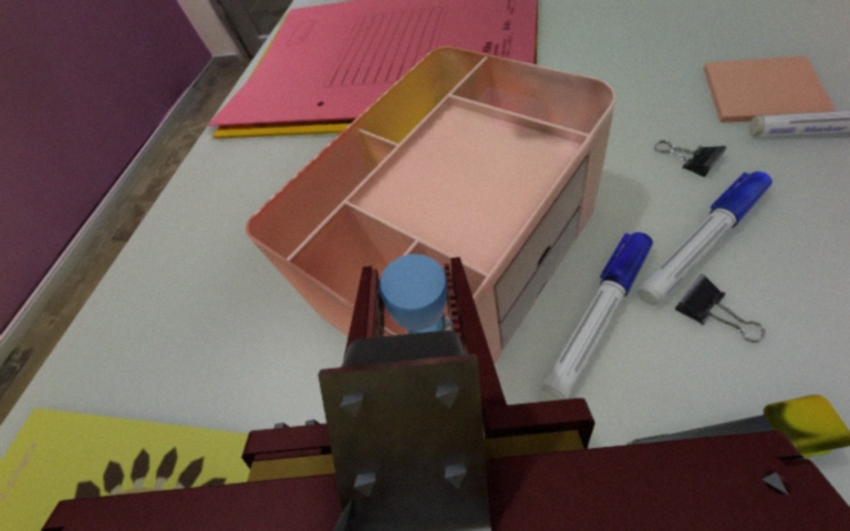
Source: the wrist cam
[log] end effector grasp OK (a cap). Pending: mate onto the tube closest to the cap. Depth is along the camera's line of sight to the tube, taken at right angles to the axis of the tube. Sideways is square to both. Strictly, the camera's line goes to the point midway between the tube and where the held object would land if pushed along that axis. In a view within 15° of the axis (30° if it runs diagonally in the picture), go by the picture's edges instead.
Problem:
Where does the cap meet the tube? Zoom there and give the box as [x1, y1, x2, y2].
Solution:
[360, 240, 500, 380]
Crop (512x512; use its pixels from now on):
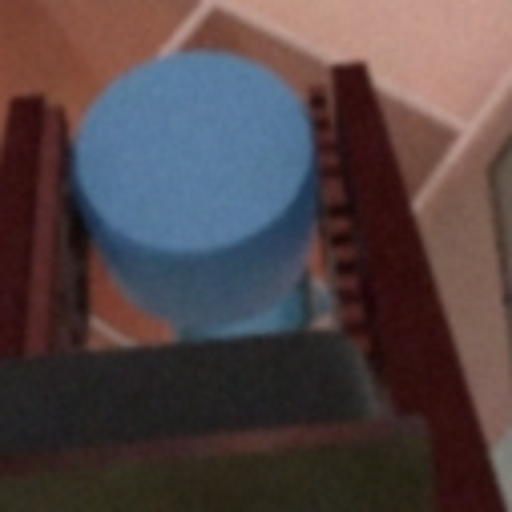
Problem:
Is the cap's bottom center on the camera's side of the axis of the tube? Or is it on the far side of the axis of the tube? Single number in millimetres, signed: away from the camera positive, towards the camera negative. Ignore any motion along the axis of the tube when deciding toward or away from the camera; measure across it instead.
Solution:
-3
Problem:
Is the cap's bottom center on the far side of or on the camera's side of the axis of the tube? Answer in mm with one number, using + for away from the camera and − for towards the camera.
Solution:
-3
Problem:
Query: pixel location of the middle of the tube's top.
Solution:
[241, 303]
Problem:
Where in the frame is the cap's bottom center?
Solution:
[208, 238]
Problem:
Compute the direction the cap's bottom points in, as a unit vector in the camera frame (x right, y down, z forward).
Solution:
[0.06, 0.57, 0.82]
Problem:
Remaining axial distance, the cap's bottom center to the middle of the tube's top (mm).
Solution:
25 mm
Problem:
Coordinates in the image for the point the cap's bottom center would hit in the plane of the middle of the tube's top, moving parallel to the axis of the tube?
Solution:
[245, 321]
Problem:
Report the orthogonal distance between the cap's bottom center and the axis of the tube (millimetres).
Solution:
3 mm
